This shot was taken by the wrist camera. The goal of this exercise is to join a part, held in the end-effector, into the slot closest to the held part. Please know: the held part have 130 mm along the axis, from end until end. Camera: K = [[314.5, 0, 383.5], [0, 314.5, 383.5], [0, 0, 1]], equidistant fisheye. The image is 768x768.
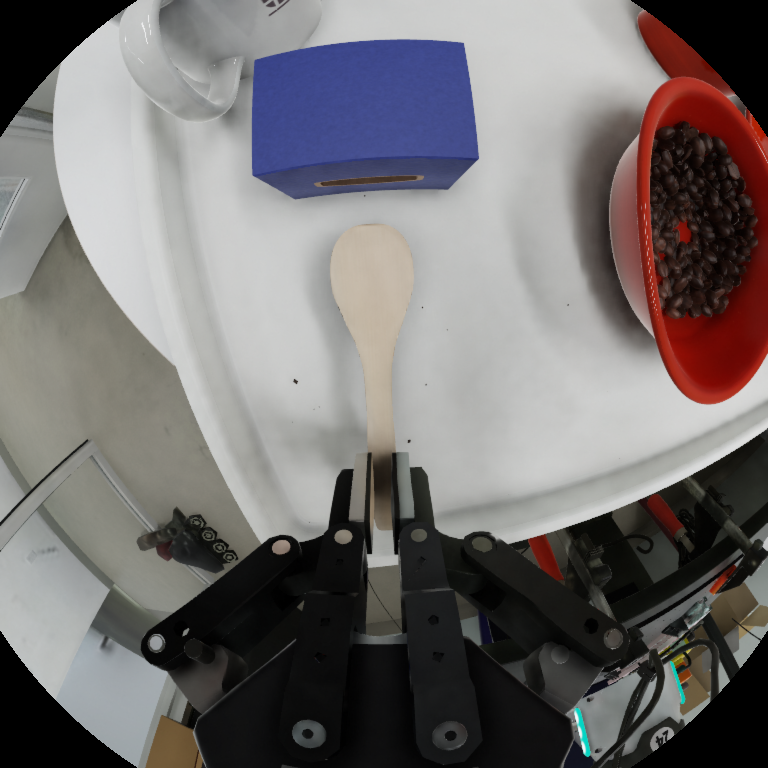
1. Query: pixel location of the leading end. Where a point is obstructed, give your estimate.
(369, 223)
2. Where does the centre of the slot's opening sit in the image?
(369, 180)
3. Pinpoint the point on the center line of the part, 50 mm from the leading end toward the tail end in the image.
(377, 360)
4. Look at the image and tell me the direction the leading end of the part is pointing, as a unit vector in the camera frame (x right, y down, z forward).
[-0.05, -0.96, -0.27]
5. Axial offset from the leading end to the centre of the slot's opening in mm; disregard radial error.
17.7 mm
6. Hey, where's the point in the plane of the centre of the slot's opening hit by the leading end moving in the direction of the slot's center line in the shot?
(367, 177)
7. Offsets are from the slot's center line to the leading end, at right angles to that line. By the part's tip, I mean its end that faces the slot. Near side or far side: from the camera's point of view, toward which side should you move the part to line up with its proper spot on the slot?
Far side
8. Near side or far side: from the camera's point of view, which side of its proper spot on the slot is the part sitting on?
Near side
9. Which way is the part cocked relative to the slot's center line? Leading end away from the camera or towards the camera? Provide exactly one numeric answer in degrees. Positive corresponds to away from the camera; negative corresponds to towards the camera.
7
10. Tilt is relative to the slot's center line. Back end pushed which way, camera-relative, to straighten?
Away from the camera.
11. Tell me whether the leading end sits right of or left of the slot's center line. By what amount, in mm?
left, 0.7 mm
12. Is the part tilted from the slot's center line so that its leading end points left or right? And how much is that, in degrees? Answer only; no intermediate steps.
0°
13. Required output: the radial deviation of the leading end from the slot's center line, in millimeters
4.7 mm
